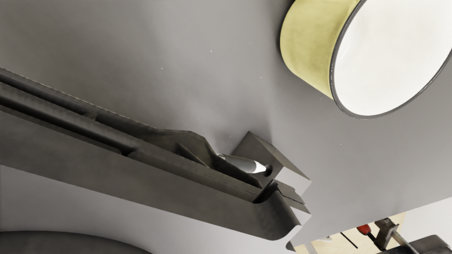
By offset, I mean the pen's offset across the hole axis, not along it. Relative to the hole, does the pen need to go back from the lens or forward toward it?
Back from the lens, 2.7 mm.

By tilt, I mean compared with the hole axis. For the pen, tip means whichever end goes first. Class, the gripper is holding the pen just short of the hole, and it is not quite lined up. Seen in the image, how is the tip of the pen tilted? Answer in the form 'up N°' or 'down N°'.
up 10°

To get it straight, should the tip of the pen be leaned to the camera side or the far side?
Lean it 14° to the camera side.

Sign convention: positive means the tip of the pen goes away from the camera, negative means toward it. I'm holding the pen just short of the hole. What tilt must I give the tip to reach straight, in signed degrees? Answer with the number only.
-14

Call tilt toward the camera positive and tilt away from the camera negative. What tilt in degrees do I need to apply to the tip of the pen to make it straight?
+14°
